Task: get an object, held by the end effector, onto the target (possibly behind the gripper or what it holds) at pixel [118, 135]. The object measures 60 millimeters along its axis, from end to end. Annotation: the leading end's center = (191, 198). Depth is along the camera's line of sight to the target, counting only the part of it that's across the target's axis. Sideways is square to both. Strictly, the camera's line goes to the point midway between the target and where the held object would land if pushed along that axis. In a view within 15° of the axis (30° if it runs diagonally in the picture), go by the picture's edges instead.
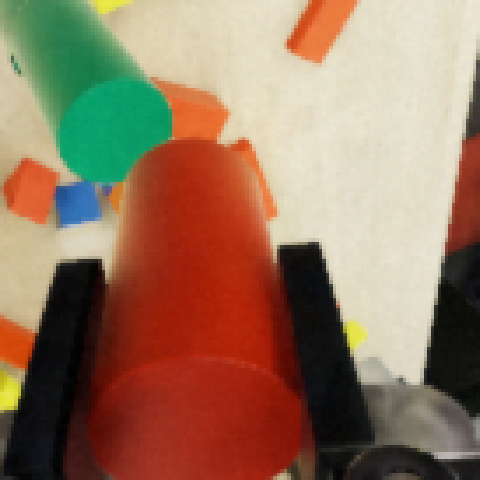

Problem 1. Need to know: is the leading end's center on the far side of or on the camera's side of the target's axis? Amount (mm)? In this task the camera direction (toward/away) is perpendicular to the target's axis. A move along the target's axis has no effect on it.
Far side, 2.8 mm

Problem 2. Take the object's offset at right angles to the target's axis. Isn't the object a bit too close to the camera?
No

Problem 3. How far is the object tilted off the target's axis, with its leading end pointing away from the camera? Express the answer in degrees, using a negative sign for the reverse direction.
17

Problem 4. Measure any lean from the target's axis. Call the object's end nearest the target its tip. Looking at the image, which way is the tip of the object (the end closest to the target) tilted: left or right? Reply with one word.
right

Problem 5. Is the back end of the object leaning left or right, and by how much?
Left, 17°
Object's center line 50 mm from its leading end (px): (196, 381)
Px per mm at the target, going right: 4.1
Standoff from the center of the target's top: 29.5 mm
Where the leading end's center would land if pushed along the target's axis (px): (144, 129)
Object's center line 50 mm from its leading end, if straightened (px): (318, 383)
